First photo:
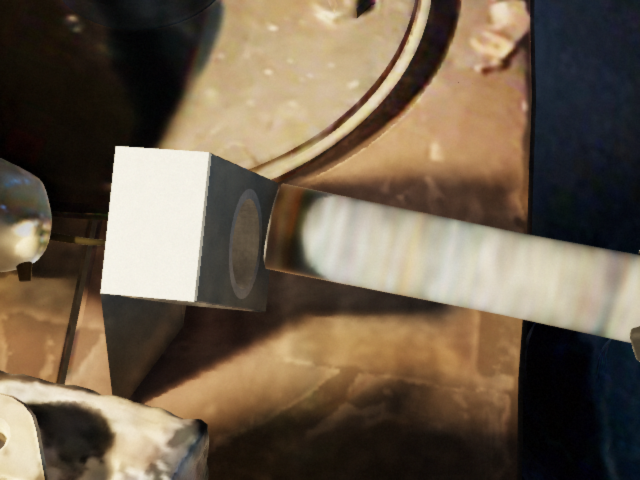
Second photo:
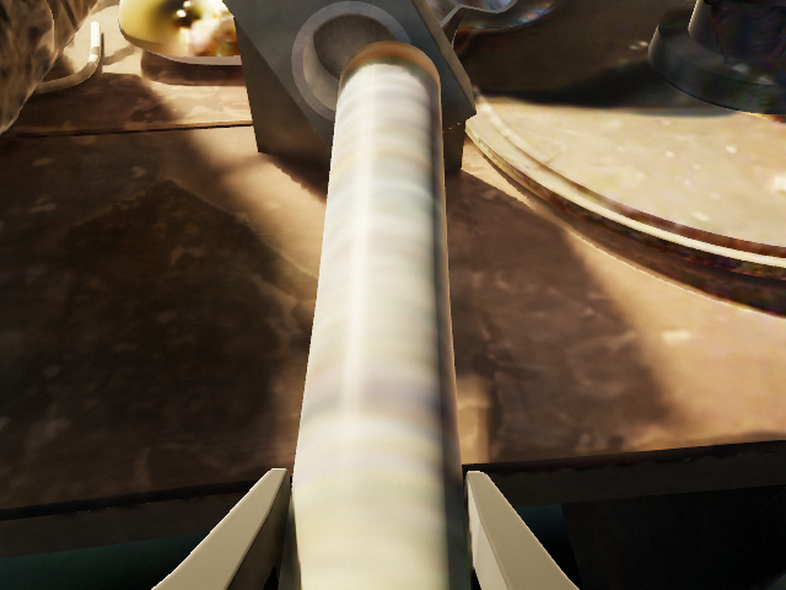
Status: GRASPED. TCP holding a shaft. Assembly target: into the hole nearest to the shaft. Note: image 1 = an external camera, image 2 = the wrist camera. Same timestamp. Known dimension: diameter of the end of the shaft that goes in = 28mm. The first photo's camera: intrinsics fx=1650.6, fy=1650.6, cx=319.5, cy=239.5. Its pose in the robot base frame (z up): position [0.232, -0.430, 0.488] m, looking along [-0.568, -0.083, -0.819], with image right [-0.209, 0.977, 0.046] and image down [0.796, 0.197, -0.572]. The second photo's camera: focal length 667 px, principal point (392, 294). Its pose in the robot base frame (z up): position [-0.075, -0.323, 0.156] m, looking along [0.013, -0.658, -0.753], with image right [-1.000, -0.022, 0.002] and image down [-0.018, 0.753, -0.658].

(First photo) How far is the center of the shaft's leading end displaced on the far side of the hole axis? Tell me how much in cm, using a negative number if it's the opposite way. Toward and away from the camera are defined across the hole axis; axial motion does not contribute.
+0.88
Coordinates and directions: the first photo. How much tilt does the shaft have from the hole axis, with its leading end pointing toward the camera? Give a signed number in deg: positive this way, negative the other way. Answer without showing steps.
+10
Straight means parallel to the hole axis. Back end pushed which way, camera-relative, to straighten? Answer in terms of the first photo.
Toward the camera.
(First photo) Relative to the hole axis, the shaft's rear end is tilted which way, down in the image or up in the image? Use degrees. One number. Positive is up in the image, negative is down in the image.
-7
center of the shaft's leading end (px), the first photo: (272, 225)
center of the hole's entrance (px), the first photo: (246, 243)
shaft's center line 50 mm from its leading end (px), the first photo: (424, 256)
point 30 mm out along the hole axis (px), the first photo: (337, 251)
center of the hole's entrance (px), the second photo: (353, 66)
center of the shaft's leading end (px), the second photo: (389, 85)
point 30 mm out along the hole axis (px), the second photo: (345, 107)
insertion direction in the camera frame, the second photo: [0.02, -0.60, 0.80]
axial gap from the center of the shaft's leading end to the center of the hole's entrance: 0.55 cm
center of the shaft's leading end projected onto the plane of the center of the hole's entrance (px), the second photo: (390, 79)
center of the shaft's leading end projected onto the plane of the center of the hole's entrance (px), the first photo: (255, 224)
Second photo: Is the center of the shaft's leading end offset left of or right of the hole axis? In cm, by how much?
right, 1.08 cm
